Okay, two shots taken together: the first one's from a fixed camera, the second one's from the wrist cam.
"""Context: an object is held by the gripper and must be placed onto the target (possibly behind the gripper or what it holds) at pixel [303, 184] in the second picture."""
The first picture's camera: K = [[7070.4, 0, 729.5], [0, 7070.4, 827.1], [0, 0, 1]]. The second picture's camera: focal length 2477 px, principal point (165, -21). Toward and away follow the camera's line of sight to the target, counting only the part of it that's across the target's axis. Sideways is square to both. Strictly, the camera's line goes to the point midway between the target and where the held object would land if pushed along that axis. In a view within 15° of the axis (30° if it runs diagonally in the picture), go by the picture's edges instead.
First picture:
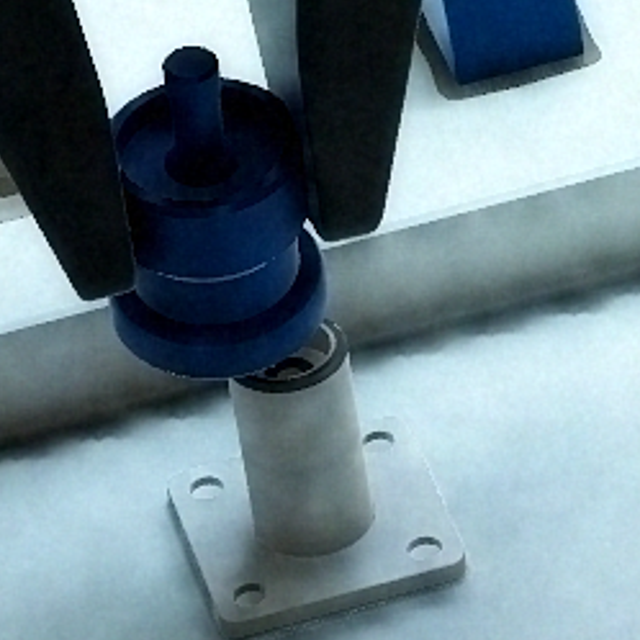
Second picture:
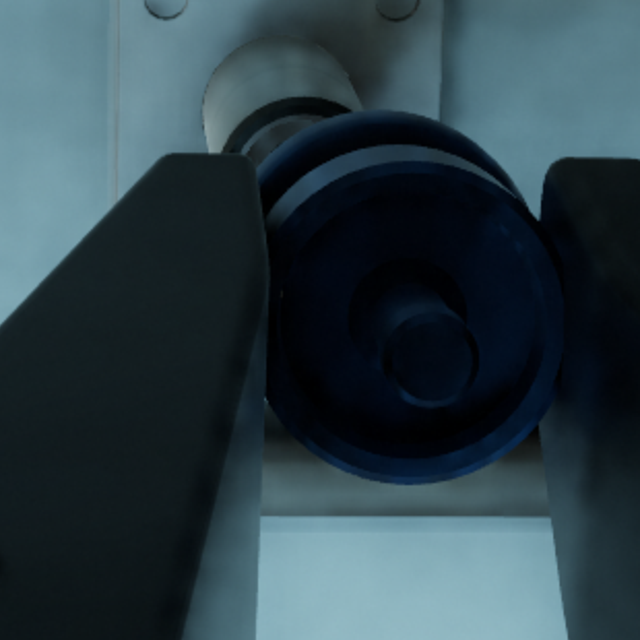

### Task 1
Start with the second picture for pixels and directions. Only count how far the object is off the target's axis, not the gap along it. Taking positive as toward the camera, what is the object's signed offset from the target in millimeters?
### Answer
-4.2 mm
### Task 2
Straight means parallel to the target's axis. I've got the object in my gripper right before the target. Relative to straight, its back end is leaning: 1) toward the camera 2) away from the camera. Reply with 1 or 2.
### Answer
1
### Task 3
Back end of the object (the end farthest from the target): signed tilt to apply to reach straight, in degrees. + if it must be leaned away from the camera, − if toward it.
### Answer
7°
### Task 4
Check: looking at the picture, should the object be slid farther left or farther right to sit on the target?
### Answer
Farther left
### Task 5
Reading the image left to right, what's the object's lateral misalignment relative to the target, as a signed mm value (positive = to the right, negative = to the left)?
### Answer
+2.0 mm
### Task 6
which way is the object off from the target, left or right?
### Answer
right
